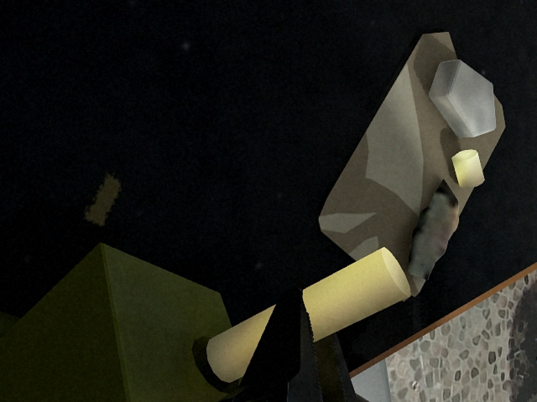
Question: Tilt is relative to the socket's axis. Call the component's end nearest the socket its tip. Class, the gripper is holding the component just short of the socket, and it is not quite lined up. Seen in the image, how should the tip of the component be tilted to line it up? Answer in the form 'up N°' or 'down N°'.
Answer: down 10°
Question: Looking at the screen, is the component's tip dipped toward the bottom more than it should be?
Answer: No
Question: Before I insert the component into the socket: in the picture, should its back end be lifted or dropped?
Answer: Lifted
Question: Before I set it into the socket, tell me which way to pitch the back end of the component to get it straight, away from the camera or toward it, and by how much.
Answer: Away from the camera by 6°
